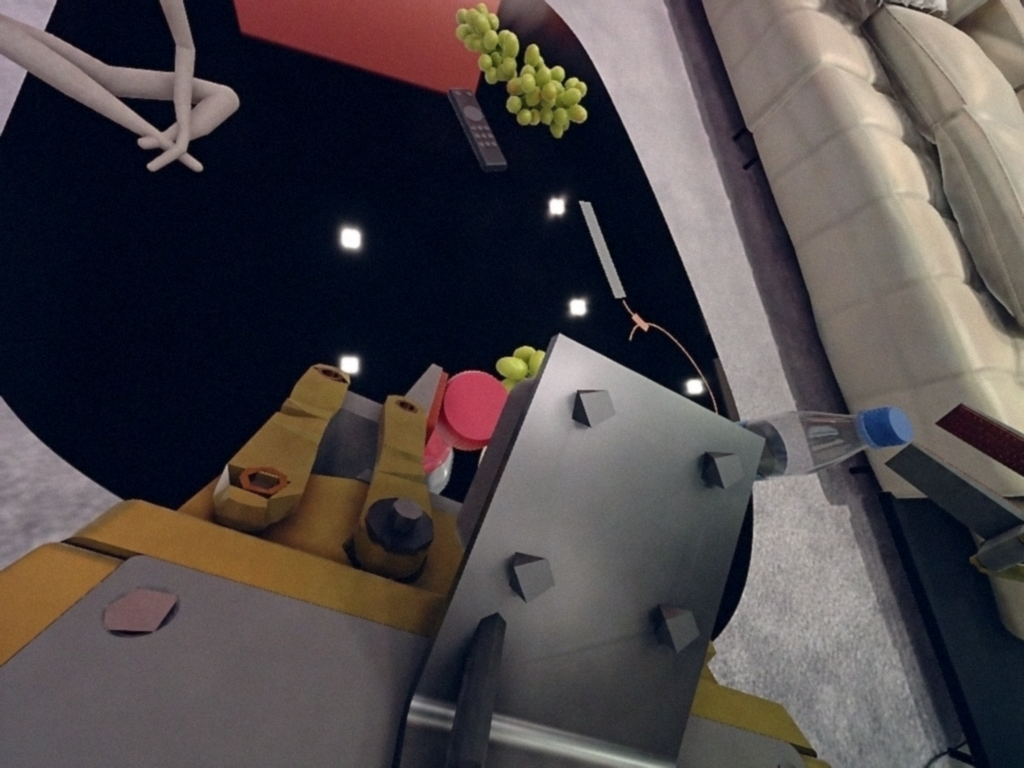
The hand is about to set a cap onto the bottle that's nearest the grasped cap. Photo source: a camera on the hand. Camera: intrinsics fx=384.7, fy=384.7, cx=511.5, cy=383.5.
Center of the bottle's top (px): x=424, y=432
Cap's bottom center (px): x=468, y=414
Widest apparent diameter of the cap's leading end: 72 px
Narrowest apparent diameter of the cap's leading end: 68 px
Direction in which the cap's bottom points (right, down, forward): [-0.36, 0.30, 0.88]
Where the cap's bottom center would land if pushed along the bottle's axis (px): x=462, y=419

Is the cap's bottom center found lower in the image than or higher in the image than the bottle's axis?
Higher
